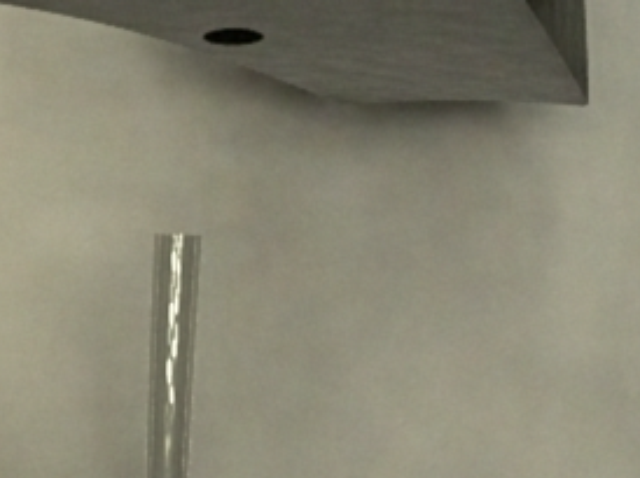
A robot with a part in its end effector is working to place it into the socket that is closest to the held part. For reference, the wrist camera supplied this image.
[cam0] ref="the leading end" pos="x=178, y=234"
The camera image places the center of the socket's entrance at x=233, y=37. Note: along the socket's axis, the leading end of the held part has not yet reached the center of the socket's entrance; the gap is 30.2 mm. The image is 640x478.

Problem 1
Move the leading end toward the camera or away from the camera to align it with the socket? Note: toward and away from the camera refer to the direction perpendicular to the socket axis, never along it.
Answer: away
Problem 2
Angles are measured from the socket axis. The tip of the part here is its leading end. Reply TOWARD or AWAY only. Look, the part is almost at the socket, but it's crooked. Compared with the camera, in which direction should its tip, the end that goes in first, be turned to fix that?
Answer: AWAY
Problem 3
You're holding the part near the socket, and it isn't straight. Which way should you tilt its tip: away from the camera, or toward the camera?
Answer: away
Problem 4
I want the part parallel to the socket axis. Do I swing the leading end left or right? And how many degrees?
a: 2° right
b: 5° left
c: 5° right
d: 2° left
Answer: b
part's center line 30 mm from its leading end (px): x=168, y=437
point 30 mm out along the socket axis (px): x=237, y=232
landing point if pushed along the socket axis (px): x=172, y=34
